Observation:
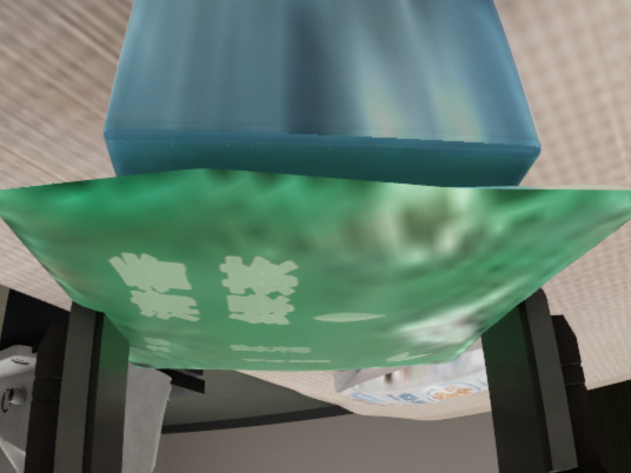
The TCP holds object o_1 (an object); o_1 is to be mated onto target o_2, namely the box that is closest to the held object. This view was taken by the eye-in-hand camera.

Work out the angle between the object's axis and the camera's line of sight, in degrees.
71°

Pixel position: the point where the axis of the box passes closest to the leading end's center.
[308, 306]

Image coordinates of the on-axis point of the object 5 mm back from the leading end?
[308, 322]

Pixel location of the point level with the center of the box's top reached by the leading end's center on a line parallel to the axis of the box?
[307, 248]

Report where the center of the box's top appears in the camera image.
[307, 259]

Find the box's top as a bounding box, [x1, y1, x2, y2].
[97, 133, 547, 324]

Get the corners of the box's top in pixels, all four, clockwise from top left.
[97, 133], [547, 150], [420, 324], [163, 320]

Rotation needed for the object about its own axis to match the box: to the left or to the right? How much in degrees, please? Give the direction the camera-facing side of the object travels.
0°

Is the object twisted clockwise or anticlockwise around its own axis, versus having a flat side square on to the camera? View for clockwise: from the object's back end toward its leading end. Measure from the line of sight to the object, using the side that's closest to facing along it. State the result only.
Clockwise

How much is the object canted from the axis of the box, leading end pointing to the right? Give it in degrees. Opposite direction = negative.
-1

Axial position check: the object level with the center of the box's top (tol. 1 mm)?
No

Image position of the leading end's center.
[308, 296]

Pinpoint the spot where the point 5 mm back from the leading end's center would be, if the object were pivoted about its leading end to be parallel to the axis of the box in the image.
[308, 321]

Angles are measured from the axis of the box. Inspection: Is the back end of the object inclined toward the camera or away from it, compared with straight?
The back end is inclined 2° away from the camera.

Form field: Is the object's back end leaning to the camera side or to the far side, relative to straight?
The back end leans 2° to the far side.

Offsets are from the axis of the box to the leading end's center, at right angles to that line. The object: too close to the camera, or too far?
Too close

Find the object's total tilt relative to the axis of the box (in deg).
3°
